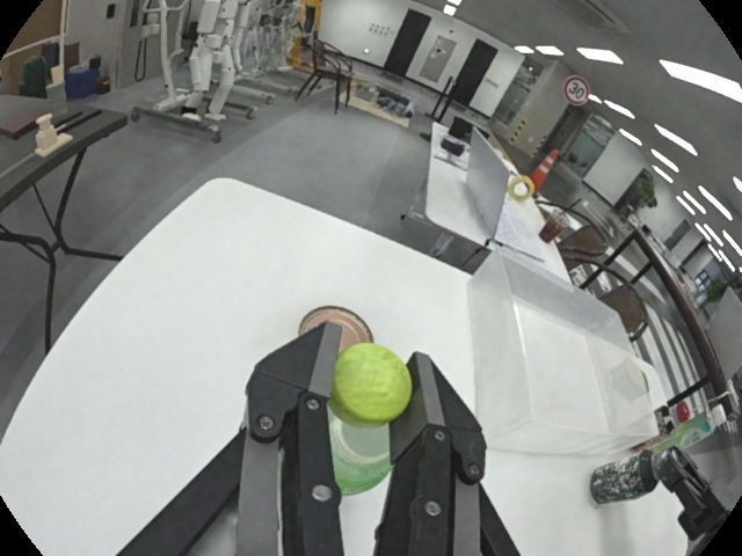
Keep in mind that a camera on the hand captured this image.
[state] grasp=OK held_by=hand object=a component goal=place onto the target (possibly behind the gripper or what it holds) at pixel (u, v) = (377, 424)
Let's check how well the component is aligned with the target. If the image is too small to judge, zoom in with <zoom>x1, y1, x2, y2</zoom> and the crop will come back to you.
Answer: <zoom>250, 320, 420, 490</zoom>
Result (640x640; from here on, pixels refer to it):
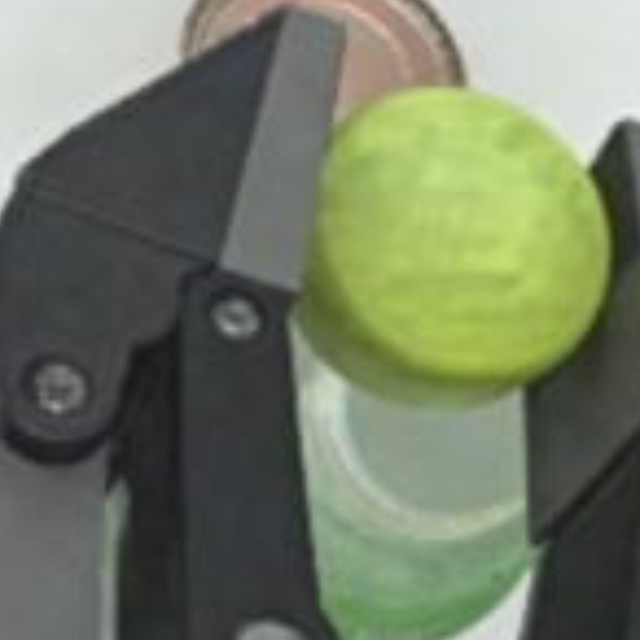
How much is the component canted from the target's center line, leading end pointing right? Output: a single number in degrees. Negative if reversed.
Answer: 1
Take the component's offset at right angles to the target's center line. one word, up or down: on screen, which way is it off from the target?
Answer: up
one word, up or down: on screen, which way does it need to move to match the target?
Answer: down
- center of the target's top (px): [480, 392]
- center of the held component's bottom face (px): [428, 263]
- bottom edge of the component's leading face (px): [424, 412]
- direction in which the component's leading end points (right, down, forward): [-0.33, 0.62, 0.71]
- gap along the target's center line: 18.0 mm
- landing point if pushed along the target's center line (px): [376, 316]
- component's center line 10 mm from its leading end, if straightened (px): [463, 226]
